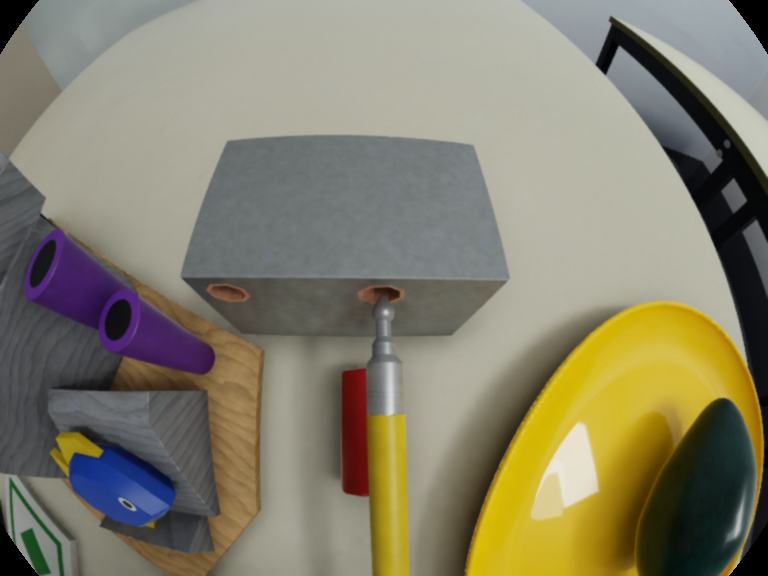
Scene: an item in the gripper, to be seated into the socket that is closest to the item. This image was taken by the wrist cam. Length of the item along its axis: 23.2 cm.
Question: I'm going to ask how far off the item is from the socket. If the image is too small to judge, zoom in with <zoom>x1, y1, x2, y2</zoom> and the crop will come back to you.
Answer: <zoom>320, 260, 450, 390</zoom>
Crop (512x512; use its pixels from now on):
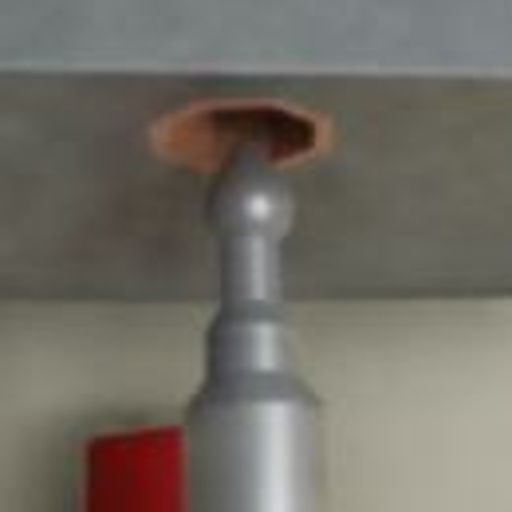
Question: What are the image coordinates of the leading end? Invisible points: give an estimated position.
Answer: [246, 143]
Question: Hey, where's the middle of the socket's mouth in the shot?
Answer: [241, 138]
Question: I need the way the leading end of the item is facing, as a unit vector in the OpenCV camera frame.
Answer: [-0.03, -0.93, 0.36]
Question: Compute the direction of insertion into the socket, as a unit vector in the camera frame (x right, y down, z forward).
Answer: [-0.03, -0.91, 0.41]
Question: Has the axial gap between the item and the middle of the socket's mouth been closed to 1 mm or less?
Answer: Yes
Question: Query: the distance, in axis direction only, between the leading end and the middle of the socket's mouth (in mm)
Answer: 0.6 mm
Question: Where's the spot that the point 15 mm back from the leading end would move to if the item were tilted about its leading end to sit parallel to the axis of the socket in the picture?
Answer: [253, 365]
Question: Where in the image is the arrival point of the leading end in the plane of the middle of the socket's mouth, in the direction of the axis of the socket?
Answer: [246, 135]
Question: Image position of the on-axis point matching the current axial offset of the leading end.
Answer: [241, 146]
